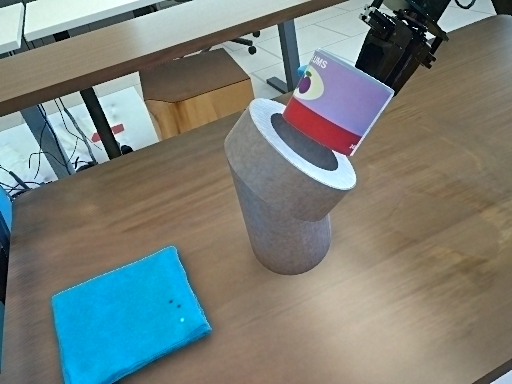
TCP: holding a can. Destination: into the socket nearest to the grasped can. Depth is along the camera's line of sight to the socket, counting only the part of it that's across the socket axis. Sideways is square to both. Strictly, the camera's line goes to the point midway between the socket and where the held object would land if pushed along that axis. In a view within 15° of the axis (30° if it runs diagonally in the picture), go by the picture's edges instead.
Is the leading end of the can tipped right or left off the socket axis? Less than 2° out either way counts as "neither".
right
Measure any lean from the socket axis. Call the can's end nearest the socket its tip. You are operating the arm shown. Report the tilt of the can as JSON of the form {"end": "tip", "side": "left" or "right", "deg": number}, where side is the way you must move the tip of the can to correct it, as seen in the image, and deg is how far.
{"end": "tip", "side": "left", "deg": 9}
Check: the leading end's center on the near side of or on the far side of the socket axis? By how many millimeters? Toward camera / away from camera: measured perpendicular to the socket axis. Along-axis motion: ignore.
Hard to tell from this view: probably between 1 mm to the near side and 10 mm to the far side. I'd look again from closer, or from another side.
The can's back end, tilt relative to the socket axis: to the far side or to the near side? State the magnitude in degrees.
9° to the far side
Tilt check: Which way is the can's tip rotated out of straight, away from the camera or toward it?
The tip is rotated 9° toward the camera.
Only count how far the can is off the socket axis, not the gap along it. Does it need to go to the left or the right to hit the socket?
left
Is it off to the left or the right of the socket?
right
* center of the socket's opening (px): [305, 141]
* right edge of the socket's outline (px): [337, 167]
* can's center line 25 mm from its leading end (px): [334, 106]
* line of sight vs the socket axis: 71°
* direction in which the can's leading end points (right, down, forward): [-0.47, 0.82, 0.32]
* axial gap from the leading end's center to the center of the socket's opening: 8 mm
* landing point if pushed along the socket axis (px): [310, 142]
